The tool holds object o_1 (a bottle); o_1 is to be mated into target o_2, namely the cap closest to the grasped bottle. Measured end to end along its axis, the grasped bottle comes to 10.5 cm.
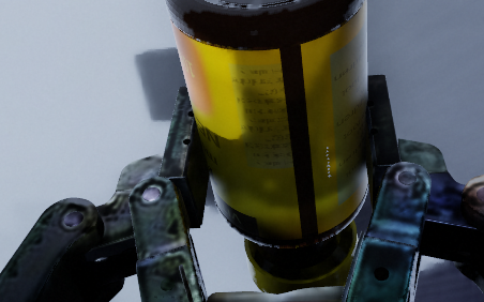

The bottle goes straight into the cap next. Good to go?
Yes. It's lined up and straight, so guide it straight in.

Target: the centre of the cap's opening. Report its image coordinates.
(300, 235)

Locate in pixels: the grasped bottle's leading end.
(297, 231)

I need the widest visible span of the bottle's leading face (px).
87

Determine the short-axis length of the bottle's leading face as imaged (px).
70

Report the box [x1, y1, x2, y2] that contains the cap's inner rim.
[248, 196, 352, 279]

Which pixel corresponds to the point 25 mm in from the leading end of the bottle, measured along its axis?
(291, 183)

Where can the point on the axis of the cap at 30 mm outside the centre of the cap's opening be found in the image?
(291, 175)

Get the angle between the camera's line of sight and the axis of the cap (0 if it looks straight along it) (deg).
39

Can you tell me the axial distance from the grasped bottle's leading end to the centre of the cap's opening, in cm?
0.16

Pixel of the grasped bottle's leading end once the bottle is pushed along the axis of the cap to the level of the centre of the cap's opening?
(298, 234)

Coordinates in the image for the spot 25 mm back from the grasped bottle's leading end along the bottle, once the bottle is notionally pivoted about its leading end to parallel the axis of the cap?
(290, 182)
